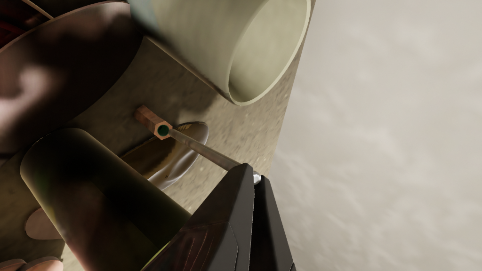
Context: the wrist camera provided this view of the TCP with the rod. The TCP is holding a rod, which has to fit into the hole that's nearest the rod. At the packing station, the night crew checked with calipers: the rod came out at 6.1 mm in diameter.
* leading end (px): [171, 132]
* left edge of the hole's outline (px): [157, 130]
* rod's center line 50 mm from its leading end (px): [191, 143]
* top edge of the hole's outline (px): [163, 125]
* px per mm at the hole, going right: 1.2
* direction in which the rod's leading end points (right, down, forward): [-0.44, -0.15, 0.89]
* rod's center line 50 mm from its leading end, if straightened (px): [190, 145]
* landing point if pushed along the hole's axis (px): [167, 129]
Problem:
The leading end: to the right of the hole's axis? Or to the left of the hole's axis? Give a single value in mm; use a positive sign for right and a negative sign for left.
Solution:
+4
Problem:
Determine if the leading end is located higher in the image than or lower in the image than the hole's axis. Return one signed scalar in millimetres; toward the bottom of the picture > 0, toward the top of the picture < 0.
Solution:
0
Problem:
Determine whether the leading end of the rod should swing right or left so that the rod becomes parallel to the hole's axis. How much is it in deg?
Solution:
right, 1 deg
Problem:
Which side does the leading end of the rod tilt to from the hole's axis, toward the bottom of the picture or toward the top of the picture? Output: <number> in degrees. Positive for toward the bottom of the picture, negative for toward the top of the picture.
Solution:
+1
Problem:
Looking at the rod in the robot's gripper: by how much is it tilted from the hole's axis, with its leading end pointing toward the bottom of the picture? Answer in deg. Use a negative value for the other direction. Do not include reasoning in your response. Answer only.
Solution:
+1
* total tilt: 2 deg
